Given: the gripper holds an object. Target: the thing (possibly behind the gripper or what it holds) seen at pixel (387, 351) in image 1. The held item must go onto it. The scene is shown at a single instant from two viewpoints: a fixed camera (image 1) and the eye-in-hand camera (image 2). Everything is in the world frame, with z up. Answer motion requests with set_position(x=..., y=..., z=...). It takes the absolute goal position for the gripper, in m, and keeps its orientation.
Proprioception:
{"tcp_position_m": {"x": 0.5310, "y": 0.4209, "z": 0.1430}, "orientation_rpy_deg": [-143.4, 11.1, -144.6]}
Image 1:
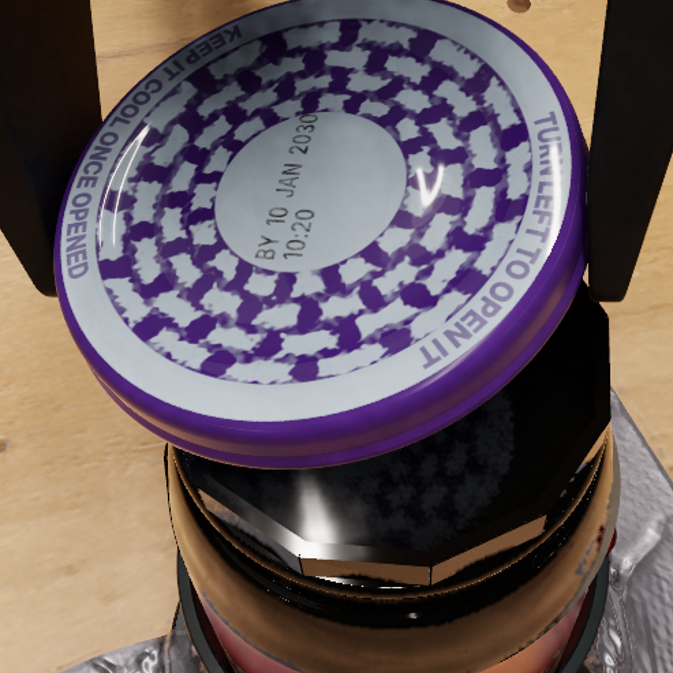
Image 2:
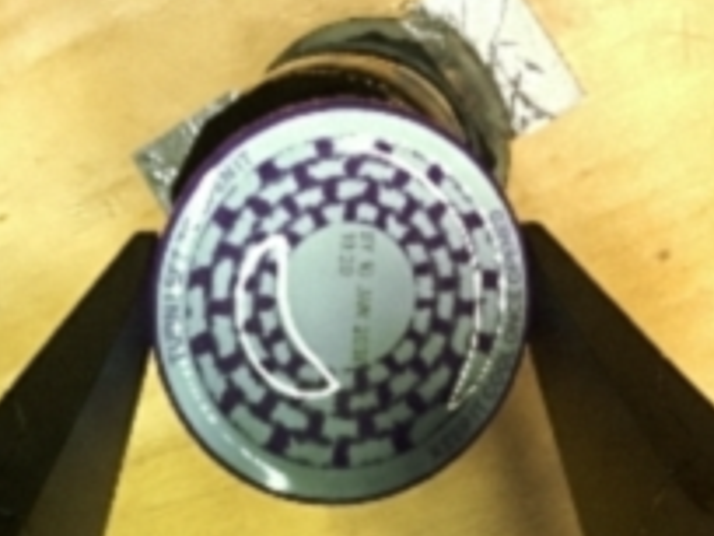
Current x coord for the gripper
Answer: 0.5310

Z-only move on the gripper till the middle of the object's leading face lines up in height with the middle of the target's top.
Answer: set_position(x=0.5310, y=0.4209, z=0.1274)

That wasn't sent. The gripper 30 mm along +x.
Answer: set_position(x=0.5610, y=0.4209, z=0.1430)
